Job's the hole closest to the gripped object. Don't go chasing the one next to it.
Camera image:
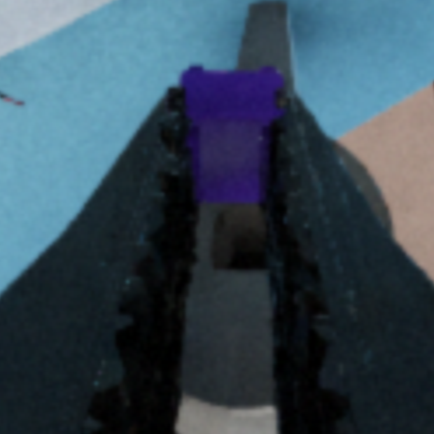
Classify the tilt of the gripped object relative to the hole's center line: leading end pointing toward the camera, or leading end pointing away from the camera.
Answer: away

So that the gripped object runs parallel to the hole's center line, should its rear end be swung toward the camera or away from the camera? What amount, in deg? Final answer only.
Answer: 12° away

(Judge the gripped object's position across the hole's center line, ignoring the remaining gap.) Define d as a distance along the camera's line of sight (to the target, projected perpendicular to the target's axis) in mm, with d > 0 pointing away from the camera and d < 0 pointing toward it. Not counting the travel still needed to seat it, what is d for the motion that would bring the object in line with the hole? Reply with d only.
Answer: 7.2

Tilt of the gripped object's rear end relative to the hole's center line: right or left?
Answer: right

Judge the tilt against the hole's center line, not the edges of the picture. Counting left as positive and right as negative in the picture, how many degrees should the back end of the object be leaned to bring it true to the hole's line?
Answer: 7°

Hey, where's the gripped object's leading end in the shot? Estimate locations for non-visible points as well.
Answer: (231, 180)

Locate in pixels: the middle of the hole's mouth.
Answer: (252, 237)

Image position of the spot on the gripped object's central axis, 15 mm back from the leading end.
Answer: (231, 128)

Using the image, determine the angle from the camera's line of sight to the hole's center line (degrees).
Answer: 32

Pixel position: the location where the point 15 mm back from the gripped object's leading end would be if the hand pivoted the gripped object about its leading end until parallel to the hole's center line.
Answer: (213, 112)

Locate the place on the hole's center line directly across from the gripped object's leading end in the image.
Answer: (226, 139)

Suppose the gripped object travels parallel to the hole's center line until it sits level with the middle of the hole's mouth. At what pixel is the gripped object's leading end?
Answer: (258, 278)

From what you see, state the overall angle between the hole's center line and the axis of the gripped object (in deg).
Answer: 14
